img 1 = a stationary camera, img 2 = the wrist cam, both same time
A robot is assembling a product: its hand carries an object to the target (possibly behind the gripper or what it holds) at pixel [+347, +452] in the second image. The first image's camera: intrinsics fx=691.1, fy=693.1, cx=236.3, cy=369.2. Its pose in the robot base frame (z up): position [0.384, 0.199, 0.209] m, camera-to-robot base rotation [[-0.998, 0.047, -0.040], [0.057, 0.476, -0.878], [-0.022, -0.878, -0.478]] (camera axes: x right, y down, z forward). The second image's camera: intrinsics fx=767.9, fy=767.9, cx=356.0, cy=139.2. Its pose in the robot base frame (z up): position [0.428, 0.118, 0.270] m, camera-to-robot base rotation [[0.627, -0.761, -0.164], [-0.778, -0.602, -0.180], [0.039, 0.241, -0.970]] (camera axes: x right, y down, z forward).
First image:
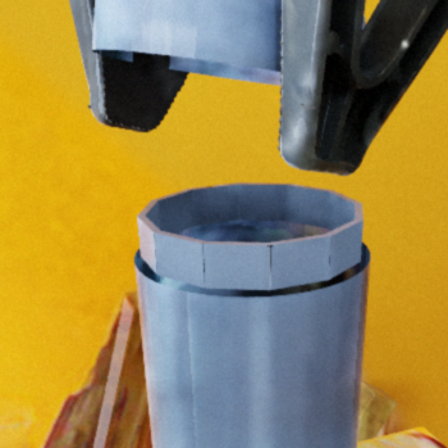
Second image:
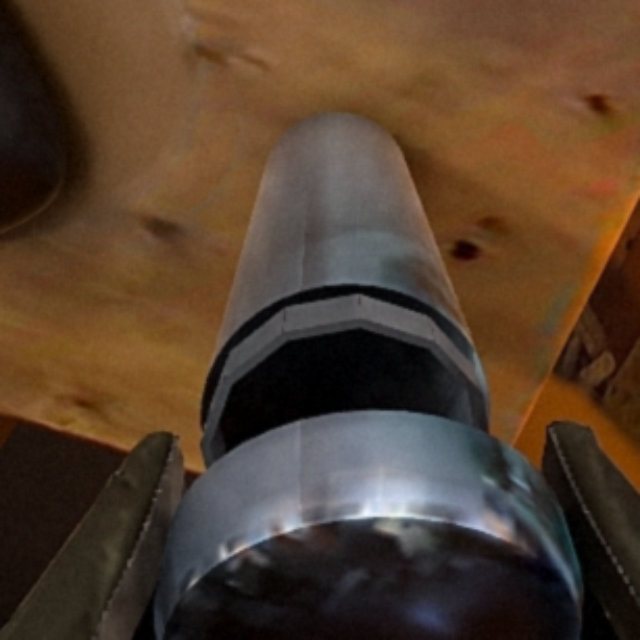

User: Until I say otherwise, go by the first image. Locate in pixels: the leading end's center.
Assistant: (227, 73)

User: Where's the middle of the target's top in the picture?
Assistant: (251, 209)

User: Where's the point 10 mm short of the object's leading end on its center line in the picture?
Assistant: (236, 7)

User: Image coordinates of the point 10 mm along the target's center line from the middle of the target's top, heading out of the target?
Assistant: (250, 154)

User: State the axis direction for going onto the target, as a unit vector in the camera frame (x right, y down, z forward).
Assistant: [0.02, 0.88, 0.48]

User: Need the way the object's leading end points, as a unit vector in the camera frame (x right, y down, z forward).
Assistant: [-0.14, 0.93, 0.34]

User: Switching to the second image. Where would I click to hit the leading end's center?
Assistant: (366, 557)

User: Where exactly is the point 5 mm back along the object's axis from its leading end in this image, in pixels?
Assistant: (368, 600)

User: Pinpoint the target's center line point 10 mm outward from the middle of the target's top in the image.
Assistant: (350, 500)

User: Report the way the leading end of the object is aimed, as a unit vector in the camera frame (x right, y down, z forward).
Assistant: [-0.04, -0.45, 0.89]

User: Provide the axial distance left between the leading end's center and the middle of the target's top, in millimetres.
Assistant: 24

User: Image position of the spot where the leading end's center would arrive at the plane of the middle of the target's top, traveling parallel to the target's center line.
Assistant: (358, 429)

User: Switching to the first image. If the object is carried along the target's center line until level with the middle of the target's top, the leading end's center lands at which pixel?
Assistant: (231, 212)

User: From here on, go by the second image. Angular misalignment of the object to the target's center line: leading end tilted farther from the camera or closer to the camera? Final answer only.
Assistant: closer

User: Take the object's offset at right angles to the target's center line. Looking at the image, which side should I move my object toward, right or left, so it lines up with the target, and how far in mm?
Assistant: Left, 2 mm

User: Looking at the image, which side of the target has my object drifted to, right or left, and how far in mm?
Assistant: Right, 2 mm

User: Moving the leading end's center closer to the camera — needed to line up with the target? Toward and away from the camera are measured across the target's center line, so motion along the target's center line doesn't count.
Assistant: no

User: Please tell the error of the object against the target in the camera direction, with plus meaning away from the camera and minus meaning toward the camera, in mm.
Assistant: -4 mm

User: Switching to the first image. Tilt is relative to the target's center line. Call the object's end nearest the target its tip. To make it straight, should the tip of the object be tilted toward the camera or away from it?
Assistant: The tip should be tilted 9° away from the camera.

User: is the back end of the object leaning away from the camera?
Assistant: yes
